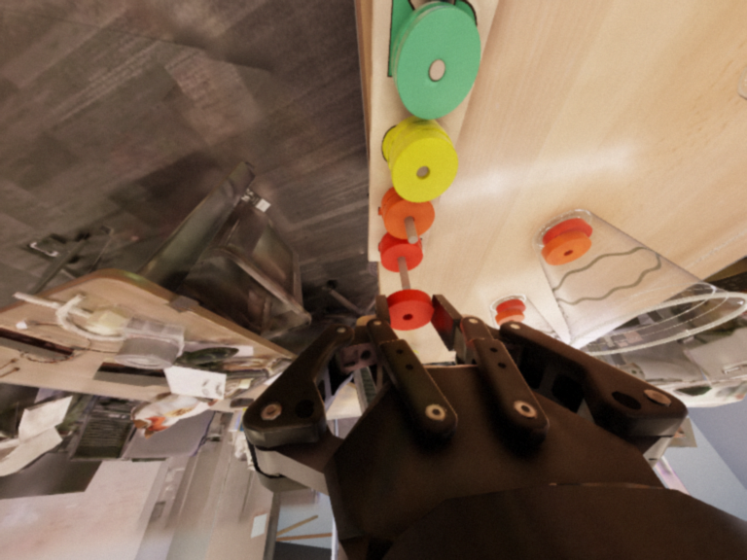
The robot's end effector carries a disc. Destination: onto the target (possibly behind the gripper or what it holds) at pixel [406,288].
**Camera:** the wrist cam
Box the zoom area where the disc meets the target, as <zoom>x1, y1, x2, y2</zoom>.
<zoom>350, 250, 450, 350</zoom>
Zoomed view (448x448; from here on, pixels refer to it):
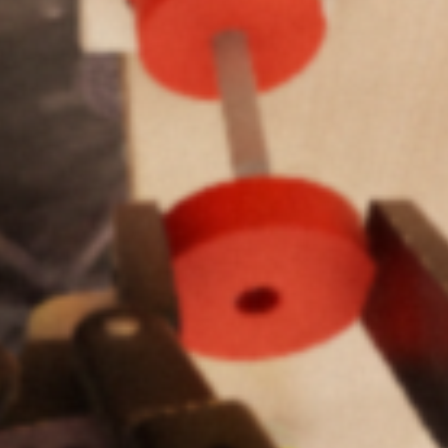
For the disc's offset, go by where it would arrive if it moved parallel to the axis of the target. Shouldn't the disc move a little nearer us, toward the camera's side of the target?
No
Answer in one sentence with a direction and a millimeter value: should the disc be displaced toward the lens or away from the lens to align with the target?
It should be displaced 2.3 mm away from the lens.
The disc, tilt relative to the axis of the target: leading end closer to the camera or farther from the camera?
Farther
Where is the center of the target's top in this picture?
[252, 173]
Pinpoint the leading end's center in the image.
[251, 248]
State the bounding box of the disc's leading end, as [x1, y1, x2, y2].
[140, 173, 364, 312]
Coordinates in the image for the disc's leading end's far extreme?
[263, 310]
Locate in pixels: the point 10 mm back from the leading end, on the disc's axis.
[261, 298]
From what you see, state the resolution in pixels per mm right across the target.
5.7
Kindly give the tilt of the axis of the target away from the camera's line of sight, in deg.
55.6
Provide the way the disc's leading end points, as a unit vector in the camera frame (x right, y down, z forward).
[-0.05, -0.72, 0.70]
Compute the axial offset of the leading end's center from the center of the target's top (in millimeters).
16.4
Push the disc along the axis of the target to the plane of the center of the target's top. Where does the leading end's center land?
[238, 168]
